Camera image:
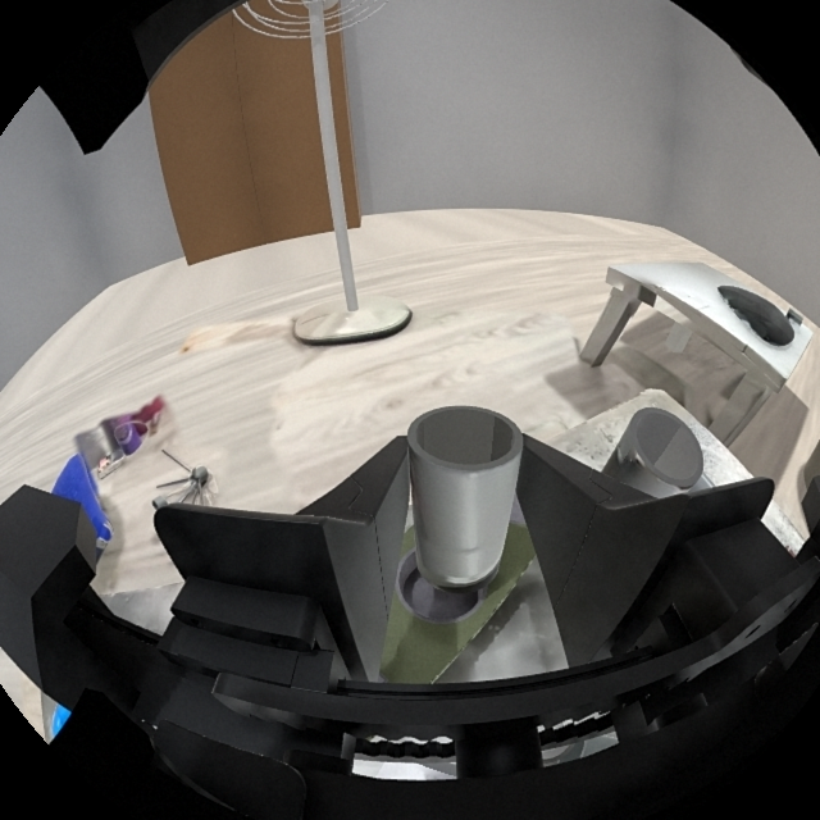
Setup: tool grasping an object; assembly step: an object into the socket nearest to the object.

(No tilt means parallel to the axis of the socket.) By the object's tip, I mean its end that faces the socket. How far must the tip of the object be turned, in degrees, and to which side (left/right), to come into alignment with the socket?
2 degrees, left
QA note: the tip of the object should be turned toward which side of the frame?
Left
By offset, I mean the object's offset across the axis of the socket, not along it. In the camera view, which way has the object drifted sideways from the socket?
To the right
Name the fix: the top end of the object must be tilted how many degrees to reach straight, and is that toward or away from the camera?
13 degrees toward the camera
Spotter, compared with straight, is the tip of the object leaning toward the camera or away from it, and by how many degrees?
Toward the camera, 13°
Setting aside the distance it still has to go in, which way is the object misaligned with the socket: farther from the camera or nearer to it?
Farther
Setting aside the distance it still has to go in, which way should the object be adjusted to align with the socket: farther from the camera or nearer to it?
Nearer
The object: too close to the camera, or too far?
Too far
